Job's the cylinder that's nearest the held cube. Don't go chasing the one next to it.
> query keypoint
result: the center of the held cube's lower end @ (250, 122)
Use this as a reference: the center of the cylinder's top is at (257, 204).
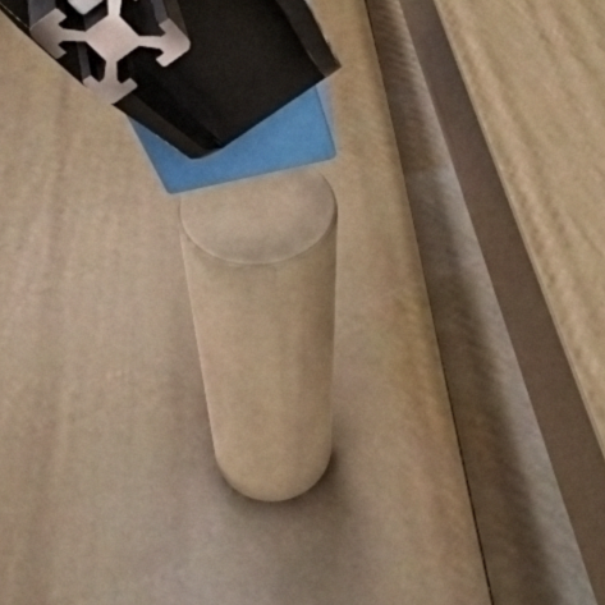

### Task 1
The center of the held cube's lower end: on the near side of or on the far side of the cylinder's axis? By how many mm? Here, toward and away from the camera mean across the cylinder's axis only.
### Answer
0 mm
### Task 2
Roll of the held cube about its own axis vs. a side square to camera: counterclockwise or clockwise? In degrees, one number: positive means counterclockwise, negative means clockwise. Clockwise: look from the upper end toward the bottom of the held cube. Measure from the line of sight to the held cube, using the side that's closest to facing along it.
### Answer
-13.7
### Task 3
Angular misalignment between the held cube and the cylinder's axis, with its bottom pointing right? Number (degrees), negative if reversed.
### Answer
13.9
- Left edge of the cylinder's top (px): (176, 209)
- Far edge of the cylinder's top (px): (253, 149)
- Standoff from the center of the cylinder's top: 20 mm
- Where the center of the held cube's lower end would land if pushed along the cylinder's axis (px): (256, 202)
